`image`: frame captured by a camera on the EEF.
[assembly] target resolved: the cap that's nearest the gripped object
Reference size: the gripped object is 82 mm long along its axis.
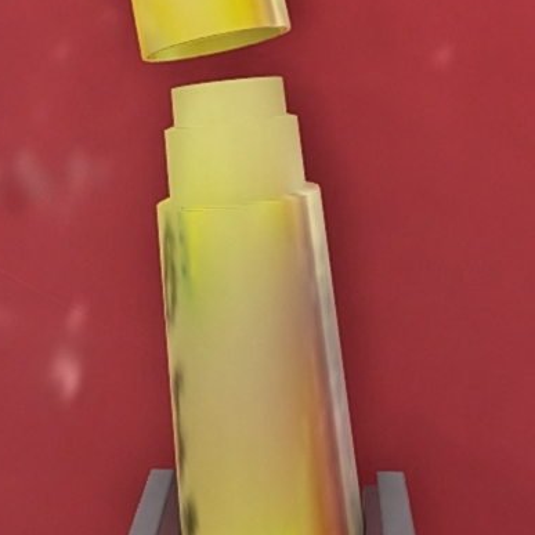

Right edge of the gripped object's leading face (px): (282, 77)

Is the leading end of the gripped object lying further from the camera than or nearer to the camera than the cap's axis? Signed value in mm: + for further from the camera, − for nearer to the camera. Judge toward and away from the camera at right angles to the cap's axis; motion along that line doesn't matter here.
-2.2
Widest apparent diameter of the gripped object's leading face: 111 px
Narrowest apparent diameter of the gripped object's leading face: 6 px
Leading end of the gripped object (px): (227, 83)
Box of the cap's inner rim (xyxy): [151, 27, 280, 59]
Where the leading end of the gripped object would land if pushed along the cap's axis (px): (218, 42)
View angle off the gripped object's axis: 87°
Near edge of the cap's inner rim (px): (215, 35)

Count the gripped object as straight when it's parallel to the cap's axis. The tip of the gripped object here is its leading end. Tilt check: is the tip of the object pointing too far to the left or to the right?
right

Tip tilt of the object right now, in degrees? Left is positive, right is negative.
-6°
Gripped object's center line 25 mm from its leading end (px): (244, 255)
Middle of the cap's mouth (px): (217, 44)
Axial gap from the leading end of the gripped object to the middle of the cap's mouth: 6.6 mm
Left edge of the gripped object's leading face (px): (171, 89)
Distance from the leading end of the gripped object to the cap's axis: 2.2 mm
